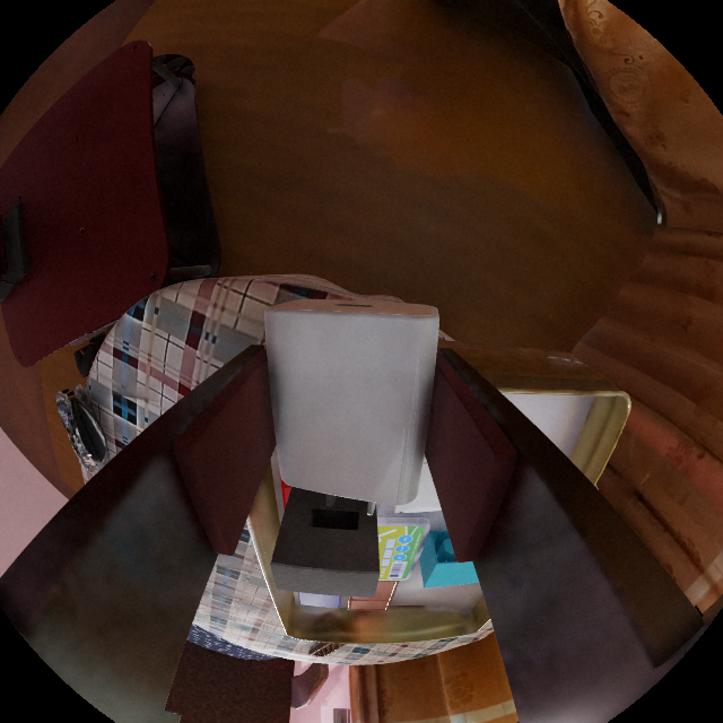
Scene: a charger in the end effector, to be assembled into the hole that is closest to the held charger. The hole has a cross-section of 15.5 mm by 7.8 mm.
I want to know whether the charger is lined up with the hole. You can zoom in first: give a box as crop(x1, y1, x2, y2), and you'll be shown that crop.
crop(270, 300, 520, 550)
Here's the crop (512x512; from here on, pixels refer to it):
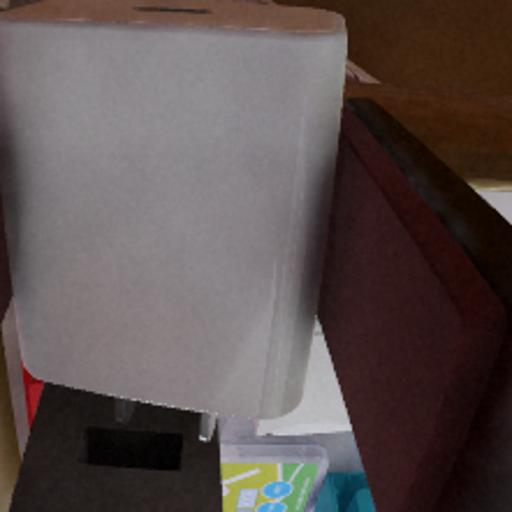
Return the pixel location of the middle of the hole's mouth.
[131, 448]
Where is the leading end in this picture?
[166, 426]
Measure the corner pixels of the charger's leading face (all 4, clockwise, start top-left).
[127, 405], [216, 423], [208, 448], [115, 429]
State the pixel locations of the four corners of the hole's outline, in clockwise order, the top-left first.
[83, 426], [183, 433], [183, 471], [76, 463]
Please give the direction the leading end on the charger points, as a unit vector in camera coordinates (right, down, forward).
[-0.02, 0.95, 0.31]
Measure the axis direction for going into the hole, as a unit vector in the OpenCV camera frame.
[-0.07, 0.94, 0.32]
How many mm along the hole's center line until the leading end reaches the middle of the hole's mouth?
3 mm
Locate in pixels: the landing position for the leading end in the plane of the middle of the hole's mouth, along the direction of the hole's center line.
[165, 440]
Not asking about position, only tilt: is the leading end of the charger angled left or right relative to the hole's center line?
right
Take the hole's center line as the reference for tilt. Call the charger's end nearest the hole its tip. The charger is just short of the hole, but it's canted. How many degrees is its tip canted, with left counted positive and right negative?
-3.1°
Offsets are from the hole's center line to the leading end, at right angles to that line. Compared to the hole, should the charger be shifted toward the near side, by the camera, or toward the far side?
Toward the near side, 2 mm.
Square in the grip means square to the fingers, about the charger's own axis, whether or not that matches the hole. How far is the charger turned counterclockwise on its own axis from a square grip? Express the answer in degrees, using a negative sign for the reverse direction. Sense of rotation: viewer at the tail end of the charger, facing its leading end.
-15.1
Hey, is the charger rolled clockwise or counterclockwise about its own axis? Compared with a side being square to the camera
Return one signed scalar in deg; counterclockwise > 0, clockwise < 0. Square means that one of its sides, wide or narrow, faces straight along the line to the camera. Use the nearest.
-16.1
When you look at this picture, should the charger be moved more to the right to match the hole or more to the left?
left
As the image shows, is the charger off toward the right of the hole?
Yes
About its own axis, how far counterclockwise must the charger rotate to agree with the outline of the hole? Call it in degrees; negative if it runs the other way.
+14.6
